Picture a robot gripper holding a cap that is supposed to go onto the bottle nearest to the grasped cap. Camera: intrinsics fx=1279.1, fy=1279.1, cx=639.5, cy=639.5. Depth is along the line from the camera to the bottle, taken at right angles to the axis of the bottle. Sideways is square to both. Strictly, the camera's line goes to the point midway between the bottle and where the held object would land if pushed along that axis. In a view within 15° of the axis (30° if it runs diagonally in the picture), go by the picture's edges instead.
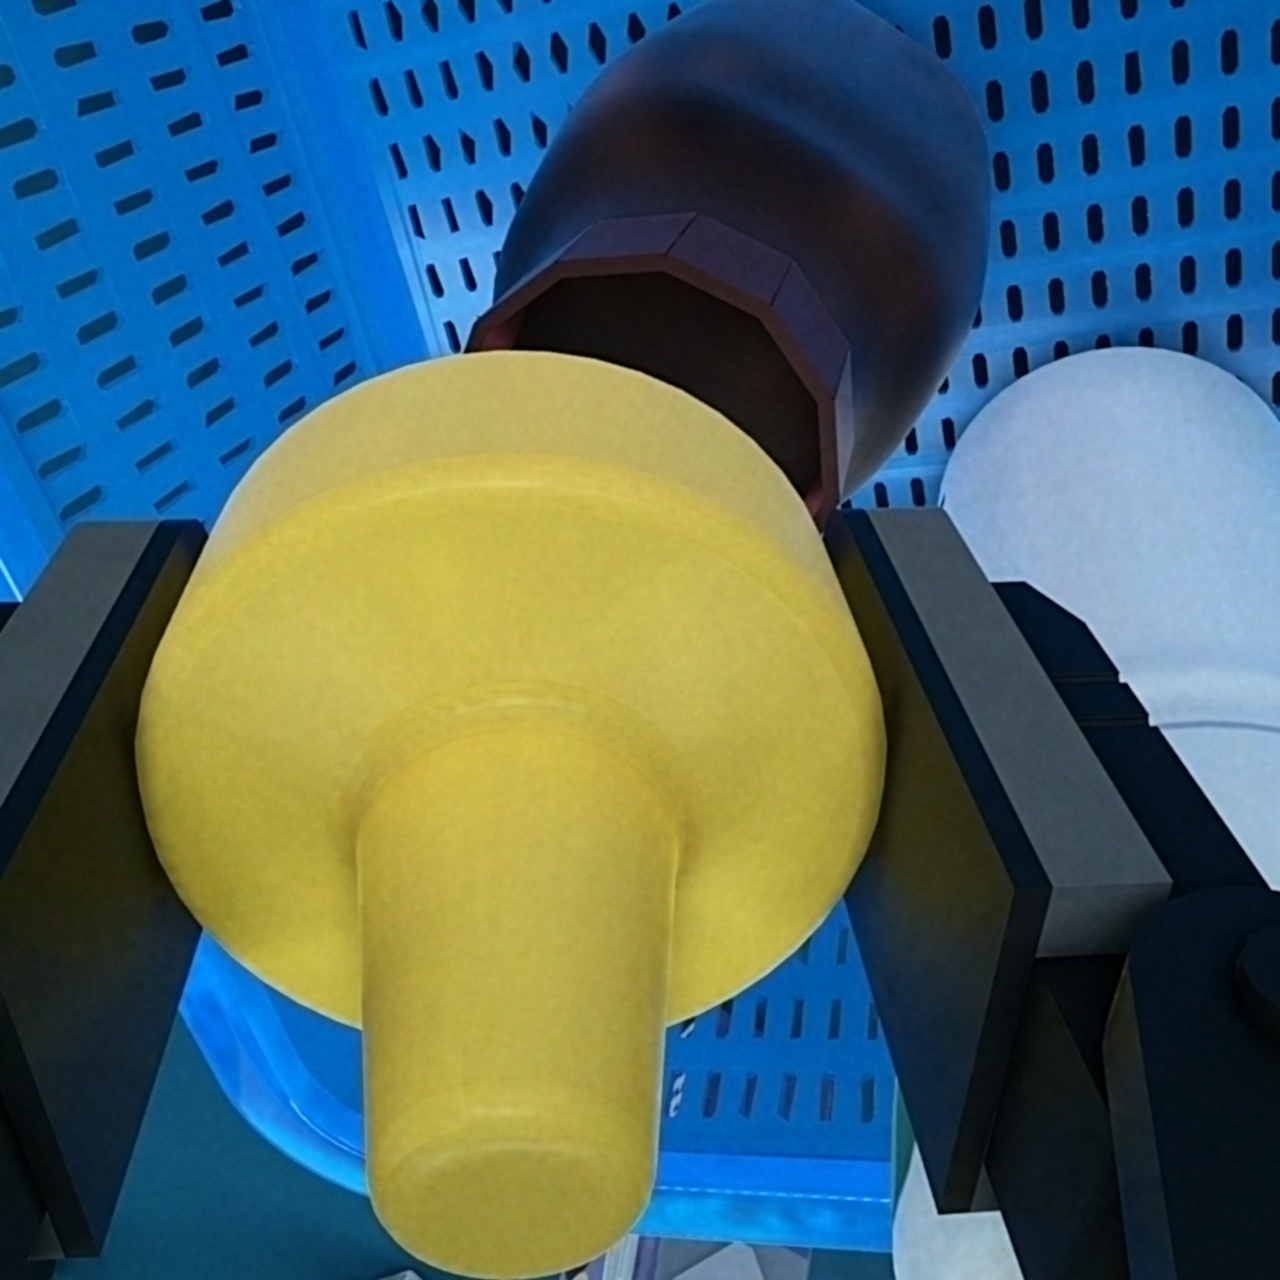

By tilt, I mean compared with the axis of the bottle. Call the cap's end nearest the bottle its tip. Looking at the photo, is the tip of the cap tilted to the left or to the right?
To the left.
